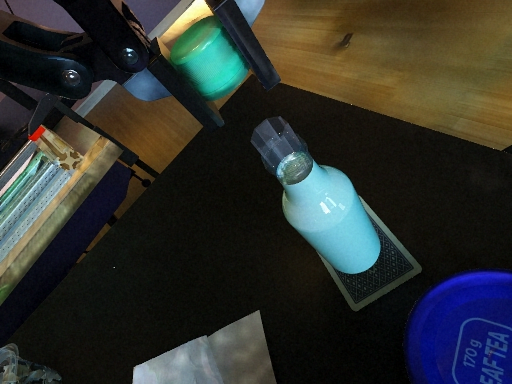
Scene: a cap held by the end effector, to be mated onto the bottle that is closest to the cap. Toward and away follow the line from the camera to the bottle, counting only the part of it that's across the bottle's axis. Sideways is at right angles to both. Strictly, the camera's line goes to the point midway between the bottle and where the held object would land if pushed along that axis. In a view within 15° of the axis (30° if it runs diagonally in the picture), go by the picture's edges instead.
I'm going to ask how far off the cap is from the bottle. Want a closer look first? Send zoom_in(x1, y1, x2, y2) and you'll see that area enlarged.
zoom_in(180, 20, 340, 180)
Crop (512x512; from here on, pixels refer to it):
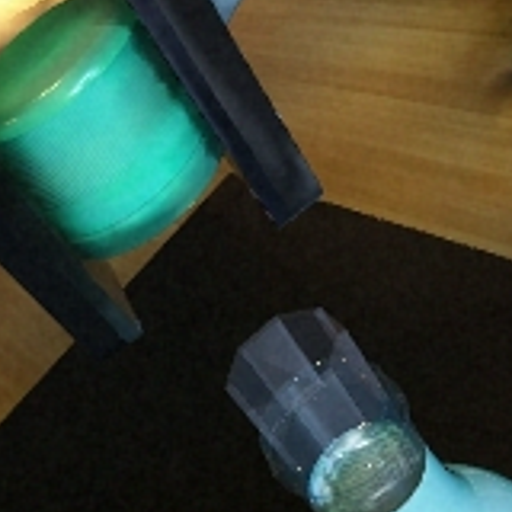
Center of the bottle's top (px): [283, 359]
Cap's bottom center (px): [142, 188]
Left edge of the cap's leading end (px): [67, 249]
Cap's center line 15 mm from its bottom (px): [71, 92]
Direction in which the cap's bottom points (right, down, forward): [0.50, 0.50, 0.71]
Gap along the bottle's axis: 32.5 mm
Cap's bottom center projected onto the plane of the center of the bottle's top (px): [260, 346]
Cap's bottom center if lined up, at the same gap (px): [166, 197]
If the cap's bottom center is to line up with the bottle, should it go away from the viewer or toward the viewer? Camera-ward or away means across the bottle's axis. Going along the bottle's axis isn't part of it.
Toward
